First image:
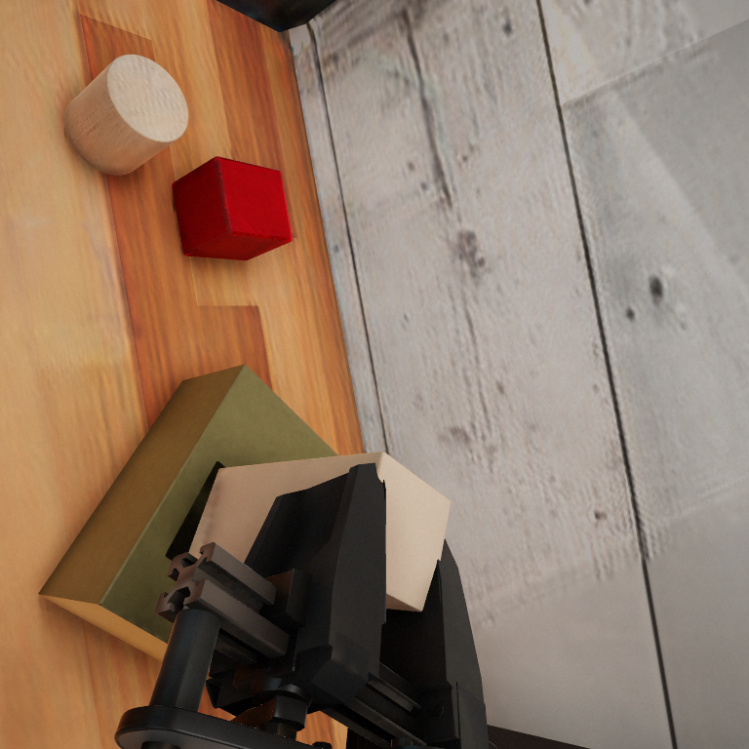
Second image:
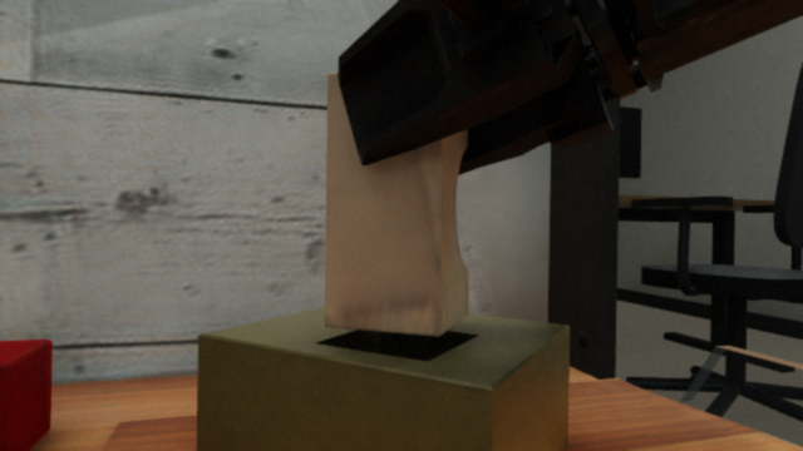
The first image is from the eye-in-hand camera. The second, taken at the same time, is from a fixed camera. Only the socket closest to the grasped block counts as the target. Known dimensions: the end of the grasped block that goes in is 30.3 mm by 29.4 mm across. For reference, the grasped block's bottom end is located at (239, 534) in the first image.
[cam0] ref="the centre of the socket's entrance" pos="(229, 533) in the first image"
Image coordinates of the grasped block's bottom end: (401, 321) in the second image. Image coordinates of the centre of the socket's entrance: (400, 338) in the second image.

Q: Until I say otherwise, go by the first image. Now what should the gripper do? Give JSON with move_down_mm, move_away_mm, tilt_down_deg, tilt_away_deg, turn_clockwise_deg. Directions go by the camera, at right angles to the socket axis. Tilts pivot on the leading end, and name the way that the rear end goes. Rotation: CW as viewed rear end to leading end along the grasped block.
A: {"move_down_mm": -0.1, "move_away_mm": -0.1, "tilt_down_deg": 0, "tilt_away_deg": 0, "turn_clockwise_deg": 9}
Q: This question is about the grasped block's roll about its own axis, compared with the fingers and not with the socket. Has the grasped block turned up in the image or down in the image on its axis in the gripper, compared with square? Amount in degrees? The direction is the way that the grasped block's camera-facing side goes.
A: Down, 9 deg
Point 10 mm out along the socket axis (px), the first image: (250, 533)
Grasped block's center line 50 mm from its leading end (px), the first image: (364, 534)
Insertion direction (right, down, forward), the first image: [-0.76, 0.16, 0.63]
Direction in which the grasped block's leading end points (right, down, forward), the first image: [-0.76, 0.16, 0.63]
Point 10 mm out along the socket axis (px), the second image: (401, 300)
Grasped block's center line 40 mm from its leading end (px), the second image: (403, 169)
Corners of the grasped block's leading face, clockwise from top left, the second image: (323, 327), (373, 308), (469, 315), (439, 338)
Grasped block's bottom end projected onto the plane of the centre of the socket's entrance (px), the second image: (401, 338)
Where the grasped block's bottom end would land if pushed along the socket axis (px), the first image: (229, 534)
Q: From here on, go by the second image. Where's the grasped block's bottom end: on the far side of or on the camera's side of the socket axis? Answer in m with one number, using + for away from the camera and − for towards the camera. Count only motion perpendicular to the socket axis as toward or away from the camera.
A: 0.000
